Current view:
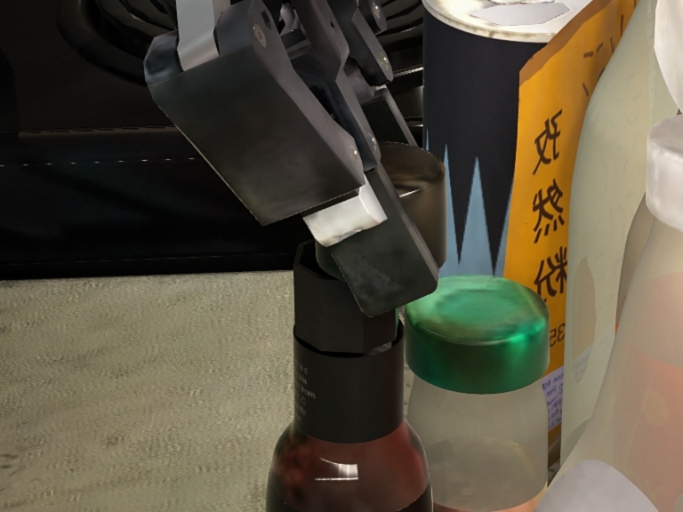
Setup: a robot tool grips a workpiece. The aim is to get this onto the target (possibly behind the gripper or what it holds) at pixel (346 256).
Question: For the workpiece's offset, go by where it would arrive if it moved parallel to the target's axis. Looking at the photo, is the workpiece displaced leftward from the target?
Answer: No
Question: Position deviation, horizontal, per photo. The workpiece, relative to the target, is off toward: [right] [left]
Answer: Right
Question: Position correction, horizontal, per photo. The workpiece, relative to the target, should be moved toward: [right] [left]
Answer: Left
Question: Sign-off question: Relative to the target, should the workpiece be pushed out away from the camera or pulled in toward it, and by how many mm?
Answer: Out away from the camera, 8 mm
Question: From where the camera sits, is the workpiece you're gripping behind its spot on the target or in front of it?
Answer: In front
